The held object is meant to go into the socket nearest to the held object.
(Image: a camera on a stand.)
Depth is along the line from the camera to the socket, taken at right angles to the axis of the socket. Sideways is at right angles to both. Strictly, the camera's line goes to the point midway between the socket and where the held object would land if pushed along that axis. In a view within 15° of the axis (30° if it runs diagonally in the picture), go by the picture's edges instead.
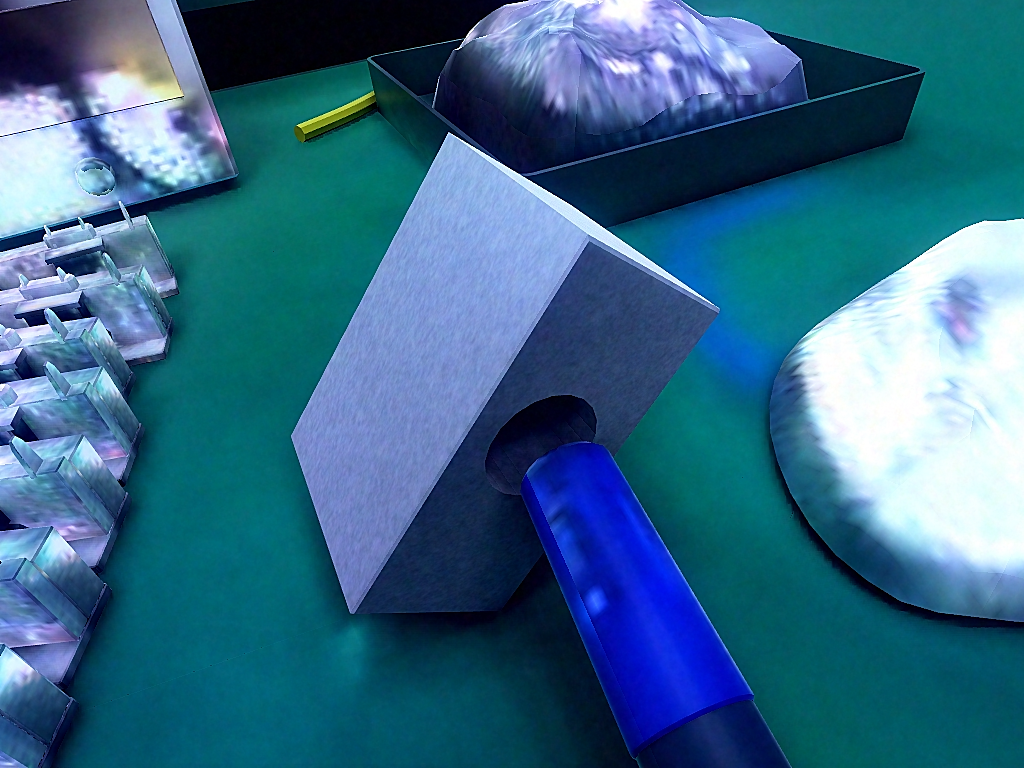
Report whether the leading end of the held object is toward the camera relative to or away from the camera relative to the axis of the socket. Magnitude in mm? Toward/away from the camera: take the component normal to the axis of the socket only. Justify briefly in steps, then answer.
Leading end at (563, 469), socket at (542, 447)
Gap along the axis ≈ 6.6 mm
Pushed straight in, it lands at (544, 445)
Its miss has a component of 0.2 px toward the camera
Scale that way ≈ 3.51 px/mm
Offset = 0.2 / 3.51 = 0.1 mm
Final answer: Toward, 0.1 mm
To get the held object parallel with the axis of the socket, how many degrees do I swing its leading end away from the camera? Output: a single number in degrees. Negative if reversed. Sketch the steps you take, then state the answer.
If it were straight, the held object would be seen about 55° from end-on
It's seen about 60° from end-on
Its back end leans 60 - 55 = 5° away from the camera, so its leading end points toward the camera
Final answer: 5
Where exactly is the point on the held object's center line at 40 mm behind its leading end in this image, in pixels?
(684, 710)
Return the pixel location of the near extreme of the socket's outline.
(516, 413)
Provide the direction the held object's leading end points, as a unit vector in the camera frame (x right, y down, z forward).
[-0.34, -0.69, 0.63]
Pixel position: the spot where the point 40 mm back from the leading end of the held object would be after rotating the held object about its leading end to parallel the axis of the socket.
(724, 677)
